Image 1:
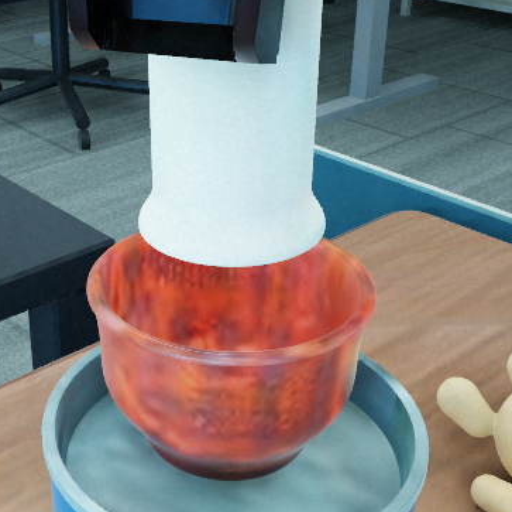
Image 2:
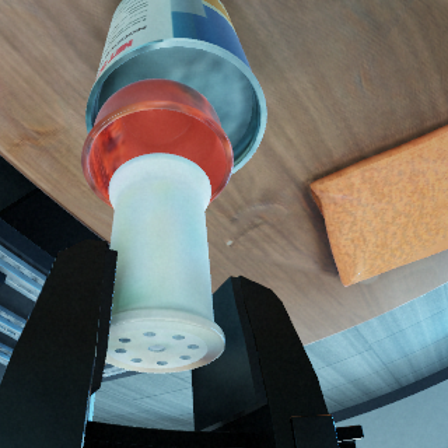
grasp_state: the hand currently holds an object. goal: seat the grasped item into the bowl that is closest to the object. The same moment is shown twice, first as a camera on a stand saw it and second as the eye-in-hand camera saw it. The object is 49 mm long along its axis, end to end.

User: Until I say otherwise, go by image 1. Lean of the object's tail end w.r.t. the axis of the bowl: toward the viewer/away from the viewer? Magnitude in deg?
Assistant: 0 degrees

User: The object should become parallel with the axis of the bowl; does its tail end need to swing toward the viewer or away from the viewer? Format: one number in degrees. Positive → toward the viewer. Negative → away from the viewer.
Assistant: 0

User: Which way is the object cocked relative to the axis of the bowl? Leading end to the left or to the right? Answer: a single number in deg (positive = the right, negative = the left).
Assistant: 1

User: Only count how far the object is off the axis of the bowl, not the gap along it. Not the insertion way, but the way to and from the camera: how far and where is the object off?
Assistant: 0.8 mm too close to the camera

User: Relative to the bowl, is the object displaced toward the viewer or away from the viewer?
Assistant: Toward the viewer

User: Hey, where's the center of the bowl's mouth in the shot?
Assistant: [229, 277]

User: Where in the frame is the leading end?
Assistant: [230, 224]

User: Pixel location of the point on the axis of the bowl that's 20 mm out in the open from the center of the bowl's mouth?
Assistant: [232, 164]

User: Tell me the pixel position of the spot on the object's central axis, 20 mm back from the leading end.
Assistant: [232, 103]

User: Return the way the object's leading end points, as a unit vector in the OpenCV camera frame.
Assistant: [0.04, 0.91, 0.42]

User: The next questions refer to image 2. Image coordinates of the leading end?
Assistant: [159, 191]

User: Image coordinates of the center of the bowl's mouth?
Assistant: [157, 168]

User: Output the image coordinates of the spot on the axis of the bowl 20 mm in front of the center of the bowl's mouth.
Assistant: [156, 216]

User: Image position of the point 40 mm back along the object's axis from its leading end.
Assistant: [157, 315]

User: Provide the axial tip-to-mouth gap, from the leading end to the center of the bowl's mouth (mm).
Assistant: 10.0 mm

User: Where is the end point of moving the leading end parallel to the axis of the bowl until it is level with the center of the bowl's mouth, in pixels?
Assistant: [159, 169]

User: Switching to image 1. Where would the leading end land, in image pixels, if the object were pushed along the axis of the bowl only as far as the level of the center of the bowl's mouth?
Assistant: [229, 279]
